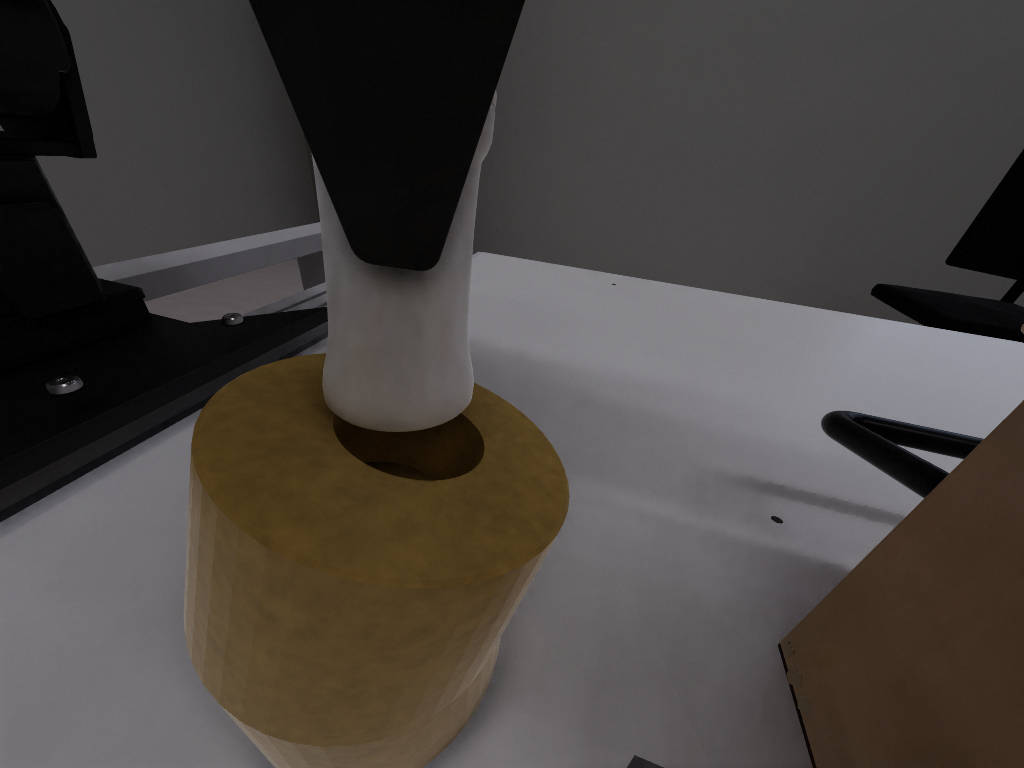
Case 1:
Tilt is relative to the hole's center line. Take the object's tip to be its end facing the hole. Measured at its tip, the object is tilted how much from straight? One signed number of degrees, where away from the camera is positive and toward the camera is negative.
+3°
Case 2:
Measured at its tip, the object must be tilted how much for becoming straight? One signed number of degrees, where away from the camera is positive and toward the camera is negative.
-3°
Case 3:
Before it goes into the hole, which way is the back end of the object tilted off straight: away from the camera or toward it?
The back end is tilted 3° toward the camera.
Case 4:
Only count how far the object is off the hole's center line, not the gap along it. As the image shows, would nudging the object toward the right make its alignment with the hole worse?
No
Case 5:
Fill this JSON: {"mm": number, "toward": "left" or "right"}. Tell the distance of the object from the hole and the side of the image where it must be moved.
{"mm": 4.4, "toward": "right"}
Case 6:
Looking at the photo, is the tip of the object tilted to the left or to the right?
To the right.
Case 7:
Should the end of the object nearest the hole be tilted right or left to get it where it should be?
left
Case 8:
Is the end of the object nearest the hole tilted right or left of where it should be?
right
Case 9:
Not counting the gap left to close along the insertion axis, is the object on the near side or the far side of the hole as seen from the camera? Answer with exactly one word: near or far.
far
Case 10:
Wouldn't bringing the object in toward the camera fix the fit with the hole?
Yes
